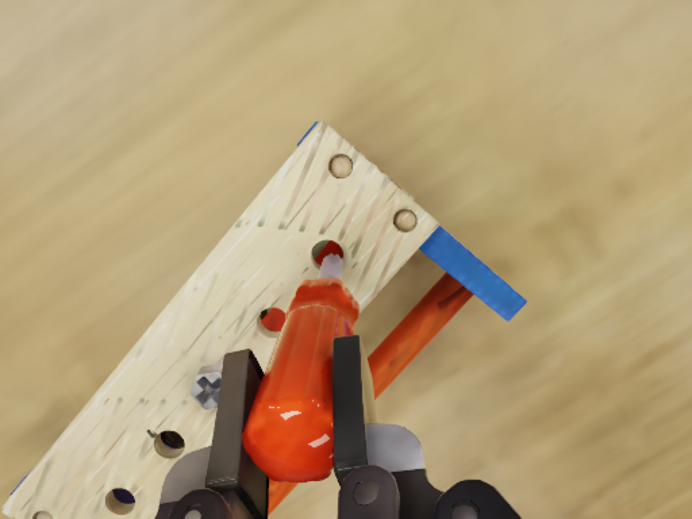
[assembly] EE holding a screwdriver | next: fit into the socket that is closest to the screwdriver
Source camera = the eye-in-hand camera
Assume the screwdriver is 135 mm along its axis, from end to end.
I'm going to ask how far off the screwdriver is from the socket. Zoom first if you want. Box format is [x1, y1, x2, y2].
[240, 180, 380, 320]
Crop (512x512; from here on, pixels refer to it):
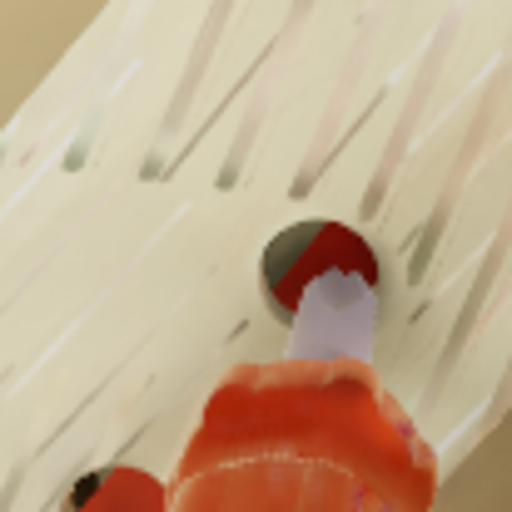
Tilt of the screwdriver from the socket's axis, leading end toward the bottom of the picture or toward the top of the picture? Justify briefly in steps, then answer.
Leading end at (343, 284)
50 mm back along its center line: (310, 445)
If it were straight, that would be at (330, 380)
The difference has a component of 66.1 px toward the bottom of the picture
At about 9.69 px/mm, that's 66.1 / 9.69 = 6.8 mm
Its back end leans asin(6.8 / 50) = 8° that way, so its leading end points toward the top of the picture
So: up
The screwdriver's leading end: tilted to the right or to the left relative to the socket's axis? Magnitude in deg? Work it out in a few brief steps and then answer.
Leading end at (343, 284)
50 mm back along its center line: (310, 445)
If it were straight, that would be at (330, 380)
The difference has a component of 20.0 px to the left
At about 10.09 px/mm, that's 20.0 / 10.09 = 2.0 mm
Its back end leans asin(2.0 / 50) = 2° that way, so its leading end points to the right
So: right, 2°
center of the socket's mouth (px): (318, 277)
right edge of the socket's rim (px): (378, 277)
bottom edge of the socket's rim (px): (318, 335)
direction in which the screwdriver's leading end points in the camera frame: [0.04, -0.32, 0.94]
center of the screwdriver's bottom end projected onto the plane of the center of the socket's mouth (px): (343, 281)
